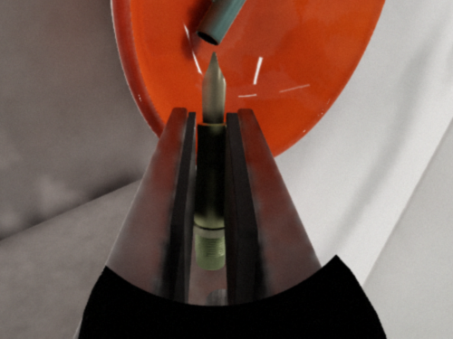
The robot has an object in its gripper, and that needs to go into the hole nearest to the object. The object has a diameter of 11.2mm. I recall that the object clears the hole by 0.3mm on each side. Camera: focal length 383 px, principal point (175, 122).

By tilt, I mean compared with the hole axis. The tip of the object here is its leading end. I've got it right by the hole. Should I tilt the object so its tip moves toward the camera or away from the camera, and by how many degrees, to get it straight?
Tip away from the camera, 19.6°
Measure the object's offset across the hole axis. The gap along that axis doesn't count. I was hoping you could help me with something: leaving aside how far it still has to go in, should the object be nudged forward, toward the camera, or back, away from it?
back
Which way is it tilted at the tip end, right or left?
right
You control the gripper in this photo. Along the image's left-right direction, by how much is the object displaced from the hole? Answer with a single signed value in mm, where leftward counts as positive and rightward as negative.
+4.9 mm
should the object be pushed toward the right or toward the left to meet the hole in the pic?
toward the right
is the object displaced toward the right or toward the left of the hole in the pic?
toward the left
